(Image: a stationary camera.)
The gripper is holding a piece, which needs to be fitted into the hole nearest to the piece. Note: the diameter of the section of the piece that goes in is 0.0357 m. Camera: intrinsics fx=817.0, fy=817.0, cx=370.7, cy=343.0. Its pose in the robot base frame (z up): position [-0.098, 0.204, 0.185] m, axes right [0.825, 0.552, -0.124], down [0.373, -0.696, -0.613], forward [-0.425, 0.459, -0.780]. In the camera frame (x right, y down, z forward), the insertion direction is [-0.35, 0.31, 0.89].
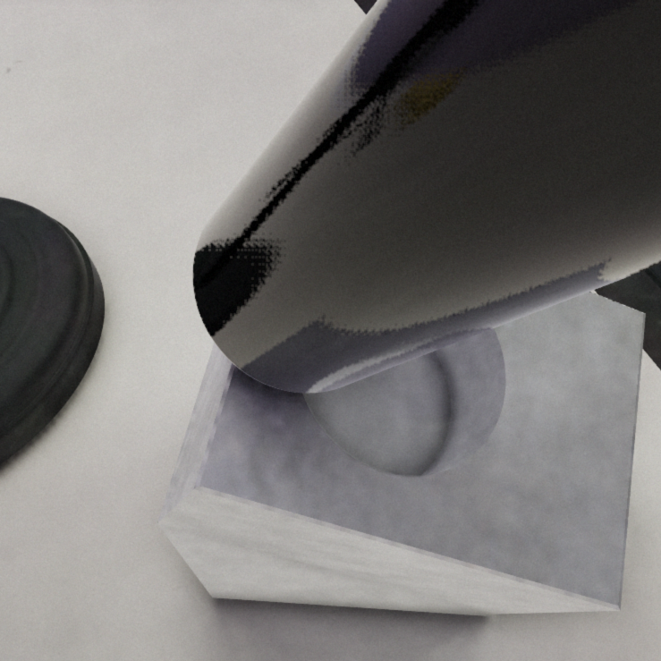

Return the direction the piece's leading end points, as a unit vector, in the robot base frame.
[-0.65, 0.03, -0.76]
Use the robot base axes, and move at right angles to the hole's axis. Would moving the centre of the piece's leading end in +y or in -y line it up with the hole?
+y
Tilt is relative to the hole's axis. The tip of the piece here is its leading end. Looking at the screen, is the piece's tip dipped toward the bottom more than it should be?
No
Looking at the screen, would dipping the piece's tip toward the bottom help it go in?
Yes
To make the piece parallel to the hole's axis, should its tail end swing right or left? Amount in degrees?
Left, 5°
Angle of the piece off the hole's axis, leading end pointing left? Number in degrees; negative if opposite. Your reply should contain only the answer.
5
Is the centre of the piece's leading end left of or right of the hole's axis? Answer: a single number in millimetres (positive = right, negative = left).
-20.9
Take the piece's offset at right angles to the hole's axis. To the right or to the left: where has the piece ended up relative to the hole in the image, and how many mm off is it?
To the left, 20.9 mm
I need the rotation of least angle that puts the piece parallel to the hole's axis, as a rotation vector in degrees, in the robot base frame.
[-1, -8, 1]
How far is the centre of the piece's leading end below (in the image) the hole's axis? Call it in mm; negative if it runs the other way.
-9.2
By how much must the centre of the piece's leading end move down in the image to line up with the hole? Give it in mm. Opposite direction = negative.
9.2
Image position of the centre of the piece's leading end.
(297, 287)
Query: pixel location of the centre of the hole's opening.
(405, 362)
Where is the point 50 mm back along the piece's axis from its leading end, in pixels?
(457, 169)
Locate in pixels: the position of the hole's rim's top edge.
(403, 259)
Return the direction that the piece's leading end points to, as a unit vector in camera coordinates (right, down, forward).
[-0.43, 0.20, 0.88]
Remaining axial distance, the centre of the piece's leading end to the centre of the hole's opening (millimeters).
4.6 mm
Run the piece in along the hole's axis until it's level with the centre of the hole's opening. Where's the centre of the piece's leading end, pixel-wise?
(290, 297)
